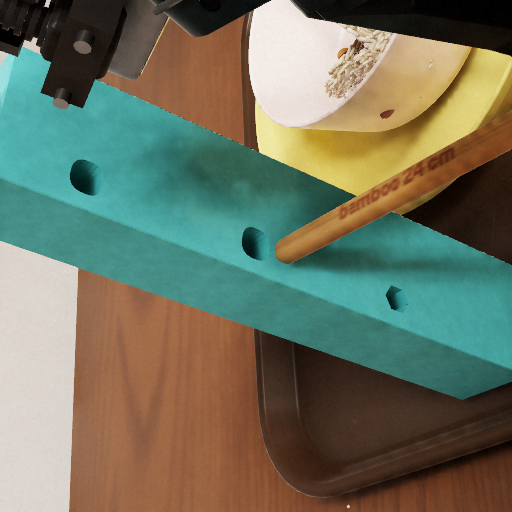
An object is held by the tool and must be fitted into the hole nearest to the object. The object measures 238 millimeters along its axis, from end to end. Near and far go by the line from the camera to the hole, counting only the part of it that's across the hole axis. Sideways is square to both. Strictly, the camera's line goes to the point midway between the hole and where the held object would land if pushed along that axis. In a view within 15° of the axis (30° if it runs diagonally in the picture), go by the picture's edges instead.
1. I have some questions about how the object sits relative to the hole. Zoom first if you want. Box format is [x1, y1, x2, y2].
[230, 180, 360, 310]
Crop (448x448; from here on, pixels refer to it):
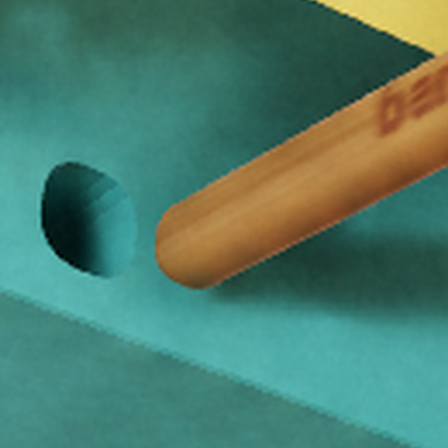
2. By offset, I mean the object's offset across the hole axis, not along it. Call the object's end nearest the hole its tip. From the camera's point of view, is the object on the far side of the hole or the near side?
The far side
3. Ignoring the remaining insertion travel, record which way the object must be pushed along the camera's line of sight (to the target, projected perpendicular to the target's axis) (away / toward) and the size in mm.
Toward, 5 mm
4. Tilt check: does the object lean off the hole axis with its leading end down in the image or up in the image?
up
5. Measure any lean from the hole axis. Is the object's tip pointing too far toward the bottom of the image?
No
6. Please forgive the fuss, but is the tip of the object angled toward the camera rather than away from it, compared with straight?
Yes
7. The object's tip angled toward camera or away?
toward
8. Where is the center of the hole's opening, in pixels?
(89, 219)
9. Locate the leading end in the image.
(179, 252)
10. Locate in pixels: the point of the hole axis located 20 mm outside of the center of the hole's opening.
(227, 124)
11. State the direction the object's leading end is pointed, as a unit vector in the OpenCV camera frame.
[-0.60, 0.33, 0.72]
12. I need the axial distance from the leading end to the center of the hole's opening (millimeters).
1 mm
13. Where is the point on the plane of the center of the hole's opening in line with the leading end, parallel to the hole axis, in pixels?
(170, 258)
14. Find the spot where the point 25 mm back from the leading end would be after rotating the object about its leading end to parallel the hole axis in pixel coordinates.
(359, 135)
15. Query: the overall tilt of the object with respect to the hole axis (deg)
4°
